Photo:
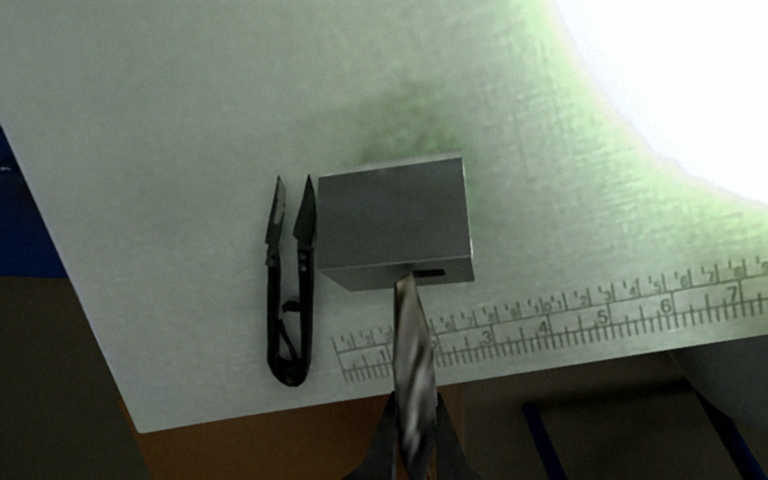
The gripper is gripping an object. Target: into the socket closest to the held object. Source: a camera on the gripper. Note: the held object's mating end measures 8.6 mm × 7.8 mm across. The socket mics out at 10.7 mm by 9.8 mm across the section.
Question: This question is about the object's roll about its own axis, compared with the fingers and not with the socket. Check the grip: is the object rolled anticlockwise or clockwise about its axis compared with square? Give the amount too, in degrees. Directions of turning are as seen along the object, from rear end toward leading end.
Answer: Clockwise, 9°
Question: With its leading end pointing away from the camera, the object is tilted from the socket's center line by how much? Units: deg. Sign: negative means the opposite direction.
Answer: -14
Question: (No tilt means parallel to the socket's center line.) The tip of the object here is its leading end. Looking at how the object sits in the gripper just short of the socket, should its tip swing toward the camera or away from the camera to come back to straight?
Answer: Its tip should swing 14° away from the camera.
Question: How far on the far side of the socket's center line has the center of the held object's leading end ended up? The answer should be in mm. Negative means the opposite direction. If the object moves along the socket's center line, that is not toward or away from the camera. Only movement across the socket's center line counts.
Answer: -7.5
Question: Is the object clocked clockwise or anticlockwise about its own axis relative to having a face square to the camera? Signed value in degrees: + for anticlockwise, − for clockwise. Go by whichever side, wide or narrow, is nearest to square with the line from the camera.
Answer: -8
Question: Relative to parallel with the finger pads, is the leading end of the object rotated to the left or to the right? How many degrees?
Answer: Left, 2°
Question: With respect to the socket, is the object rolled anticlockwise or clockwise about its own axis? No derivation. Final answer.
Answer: Clockwise
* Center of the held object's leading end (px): [407, 271]
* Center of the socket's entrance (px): [427, 273]
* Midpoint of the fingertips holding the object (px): [415, 391]
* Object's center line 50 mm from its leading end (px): [415, 447]
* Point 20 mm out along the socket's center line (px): [432, 339]
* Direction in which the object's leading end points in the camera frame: [-0.04, -1.00, 0.08]
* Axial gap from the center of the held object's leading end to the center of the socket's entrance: 1.1 mm
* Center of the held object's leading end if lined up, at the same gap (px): [427, 276]
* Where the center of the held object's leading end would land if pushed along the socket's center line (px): [407, 268]
